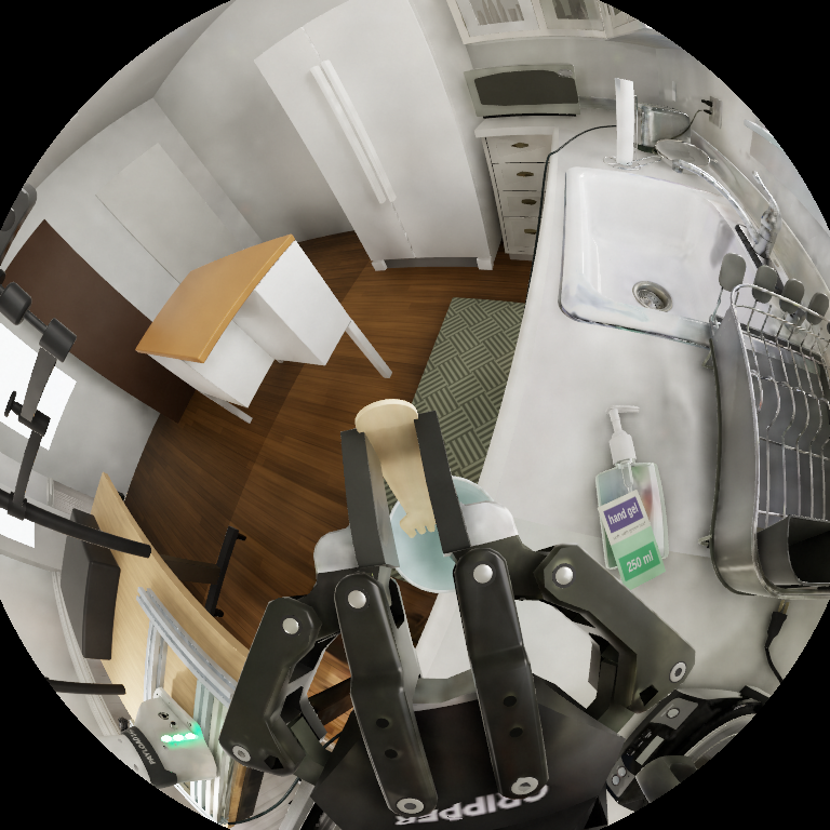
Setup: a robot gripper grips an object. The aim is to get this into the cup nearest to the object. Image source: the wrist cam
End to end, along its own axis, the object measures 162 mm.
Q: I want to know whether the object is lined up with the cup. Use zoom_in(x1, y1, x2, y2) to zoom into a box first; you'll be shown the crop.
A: zoom_in(340, 460, 570, 690)
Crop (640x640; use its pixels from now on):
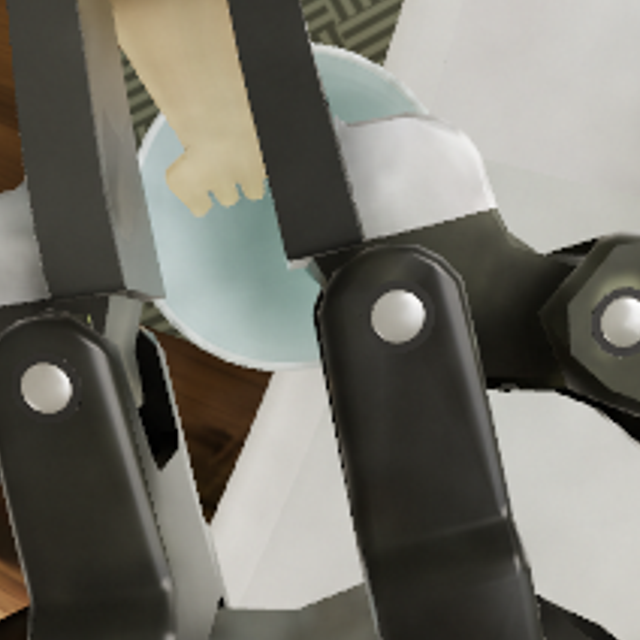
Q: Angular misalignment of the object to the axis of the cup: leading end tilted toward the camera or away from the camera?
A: Away
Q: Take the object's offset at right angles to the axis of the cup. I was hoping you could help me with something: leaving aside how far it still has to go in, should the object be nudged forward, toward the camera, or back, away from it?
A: forward
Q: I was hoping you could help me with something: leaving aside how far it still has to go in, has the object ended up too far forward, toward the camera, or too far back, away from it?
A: back
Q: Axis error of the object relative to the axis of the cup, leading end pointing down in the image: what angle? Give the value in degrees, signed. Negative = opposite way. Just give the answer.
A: 9
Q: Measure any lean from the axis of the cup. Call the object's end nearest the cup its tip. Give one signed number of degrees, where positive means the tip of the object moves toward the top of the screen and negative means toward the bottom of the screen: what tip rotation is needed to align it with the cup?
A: 9
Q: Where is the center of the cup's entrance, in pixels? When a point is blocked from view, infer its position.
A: (282, 204)
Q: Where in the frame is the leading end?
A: (243, 202)
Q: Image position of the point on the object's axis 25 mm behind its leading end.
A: (236, 181)
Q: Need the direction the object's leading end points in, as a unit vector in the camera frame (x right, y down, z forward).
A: [0.11, 0.54, 0.84]
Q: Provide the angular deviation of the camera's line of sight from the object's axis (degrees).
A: 12
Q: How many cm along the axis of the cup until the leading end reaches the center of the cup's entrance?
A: Can't tell exactly from nearly end-on: about 0.00 to 2.00 cm. A look from the side would help.
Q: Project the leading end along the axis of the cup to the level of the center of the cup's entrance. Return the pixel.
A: (248, 203)
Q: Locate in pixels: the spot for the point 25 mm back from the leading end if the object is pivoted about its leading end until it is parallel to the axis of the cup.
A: (212, 191)
